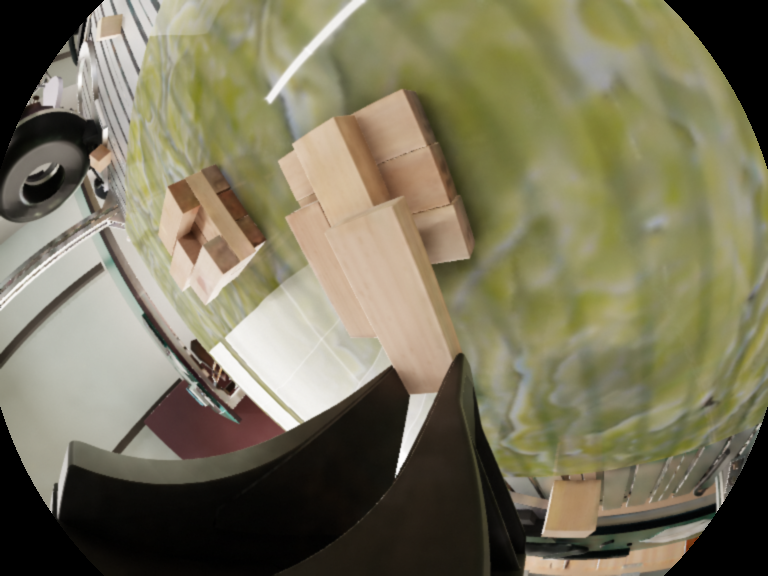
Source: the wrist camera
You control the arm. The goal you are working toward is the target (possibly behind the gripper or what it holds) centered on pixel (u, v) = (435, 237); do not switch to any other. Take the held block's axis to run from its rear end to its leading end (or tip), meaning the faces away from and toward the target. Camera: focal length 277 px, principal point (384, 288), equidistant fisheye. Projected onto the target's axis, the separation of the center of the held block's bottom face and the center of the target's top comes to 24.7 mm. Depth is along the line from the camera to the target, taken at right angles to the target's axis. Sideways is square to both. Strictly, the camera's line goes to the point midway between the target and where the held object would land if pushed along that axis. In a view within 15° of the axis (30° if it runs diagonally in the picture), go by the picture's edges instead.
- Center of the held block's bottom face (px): (411, 299)
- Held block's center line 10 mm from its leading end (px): (405, 314)
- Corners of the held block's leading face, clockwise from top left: (343, 218), (404, 195), (466, 364), (415, 370)
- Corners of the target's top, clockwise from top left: (398, 217), (454, 203), (471, 259), (418, 267)
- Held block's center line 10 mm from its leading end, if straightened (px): (401, 315)
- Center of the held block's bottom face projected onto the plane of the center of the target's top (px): (431, 267)
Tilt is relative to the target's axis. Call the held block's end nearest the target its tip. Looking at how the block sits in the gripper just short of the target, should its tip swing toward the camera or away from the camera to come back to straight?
Its tip should swing 8.6° toward the camera.
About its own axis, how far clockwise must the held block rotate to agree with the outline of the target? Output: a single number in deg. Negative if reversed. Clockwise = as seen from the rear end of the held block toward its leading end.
1.8
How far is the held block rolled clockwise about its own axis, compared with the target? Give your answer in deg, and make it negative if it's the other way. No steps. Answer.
-1.8
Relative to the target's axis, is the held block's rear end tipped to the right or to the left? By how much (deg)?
Right, 5.3°
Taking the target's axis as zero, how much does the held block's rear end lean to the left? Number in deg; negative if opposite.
-5.3
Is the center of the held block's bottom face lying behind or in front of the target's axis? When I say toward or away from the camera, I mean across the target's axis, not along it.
Behind
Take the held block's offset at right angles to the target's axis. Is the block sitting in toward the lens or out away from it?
out
